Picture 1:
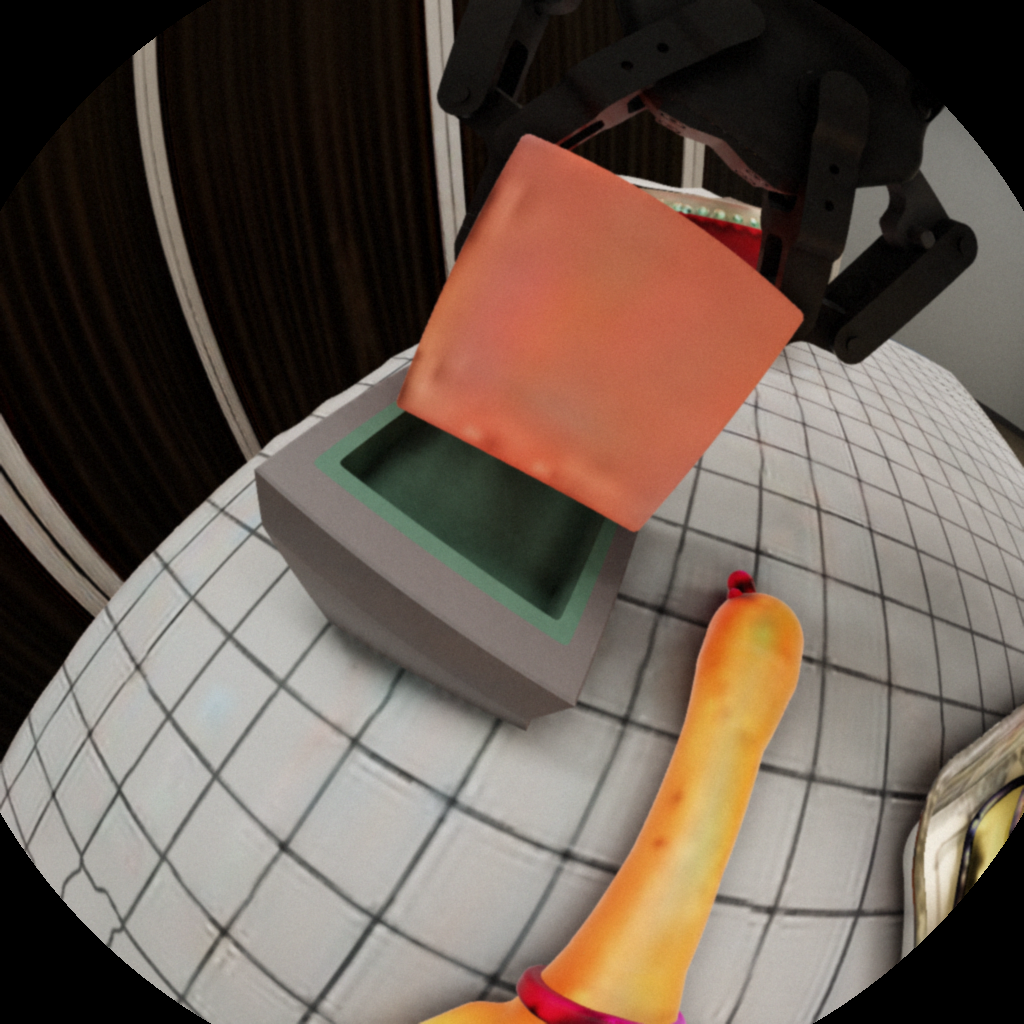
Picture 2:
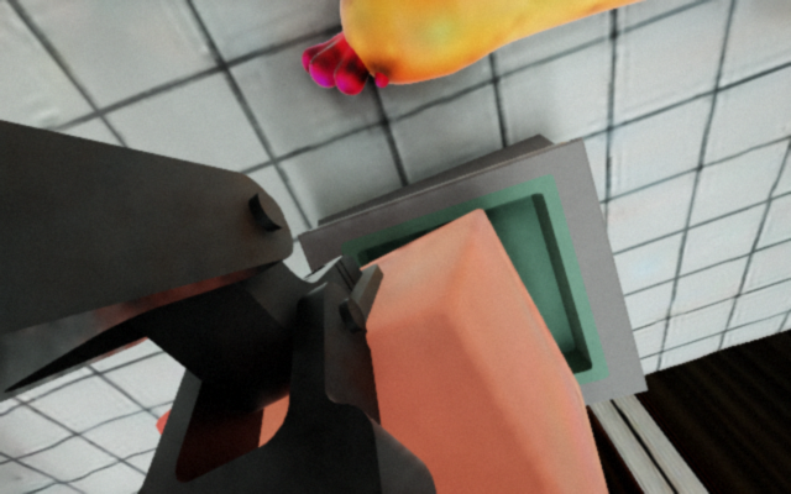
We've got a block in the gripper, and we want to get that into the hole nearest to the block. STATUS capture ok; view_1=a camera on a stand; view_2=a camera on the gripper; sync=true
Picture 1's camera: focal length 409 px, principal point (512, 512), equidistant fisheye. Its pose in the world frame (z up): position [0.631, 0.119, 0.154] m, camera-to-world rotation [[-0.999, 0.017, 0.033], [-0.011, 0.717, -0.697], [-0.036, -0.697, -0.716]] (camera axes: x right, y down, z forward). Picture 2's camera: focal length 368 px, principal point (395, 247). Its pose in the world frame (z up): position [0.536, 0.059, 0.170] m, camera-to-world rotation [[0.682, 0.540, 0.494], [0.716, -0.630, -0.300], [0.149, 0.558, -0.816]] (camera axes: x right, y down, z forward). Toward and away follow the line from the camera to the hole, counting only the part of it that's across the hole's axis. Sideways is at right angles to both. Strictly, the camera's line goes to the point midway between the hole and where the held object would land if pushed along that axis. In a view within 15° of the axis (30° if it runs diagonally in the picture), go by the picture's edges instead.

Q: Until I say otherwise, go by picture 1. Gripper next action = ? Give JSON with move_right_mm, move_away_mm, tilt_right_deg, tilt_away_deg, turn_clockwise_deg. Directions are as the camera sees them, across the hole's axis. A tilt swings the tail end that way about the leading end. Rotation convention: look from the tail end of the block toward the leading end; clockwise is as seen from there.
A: {"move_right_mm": 0.0, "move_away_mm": -14.7, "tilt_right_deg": 2, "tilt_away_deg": -14, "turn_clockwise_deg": 11}
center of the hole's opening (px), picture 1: (505, 467)
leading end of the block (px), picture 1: (535, 421)
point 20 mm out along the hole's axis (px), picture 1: (534, 422)
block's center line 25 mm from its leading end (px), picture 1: (576, 354)
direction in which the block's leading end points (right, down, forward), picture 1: [-0.45, 0.70, 0.56]
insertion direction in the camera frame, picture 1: [-0.41, 0.54, 0.74]
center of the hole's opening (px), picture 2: (475, 310)
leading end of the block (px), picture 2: (439, 335)
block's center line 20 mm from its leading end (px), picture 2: (427, 369)
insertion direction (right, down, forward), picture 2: [0.08, -0.18, 0.98]
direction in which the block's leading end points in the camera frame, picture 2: [0.28, -0.30, 0.91]
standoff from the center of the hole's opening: 9.9 mm
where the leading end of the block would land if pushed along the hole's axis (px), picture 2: (438, 324)
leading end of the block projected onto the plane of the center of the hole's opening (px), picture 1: (522, 442)

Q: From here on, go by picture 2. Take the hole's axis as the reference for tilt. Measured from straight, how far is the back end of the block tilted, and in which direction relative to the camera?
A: 4°, away from the camera

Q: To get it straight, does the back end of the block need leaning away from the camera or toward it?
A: Toward the camera

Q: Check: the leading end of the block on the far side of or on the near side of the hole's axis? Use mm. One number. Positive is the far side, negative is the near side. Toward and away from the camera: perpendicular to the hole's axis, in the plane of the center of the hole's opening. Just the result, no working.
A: 2.6
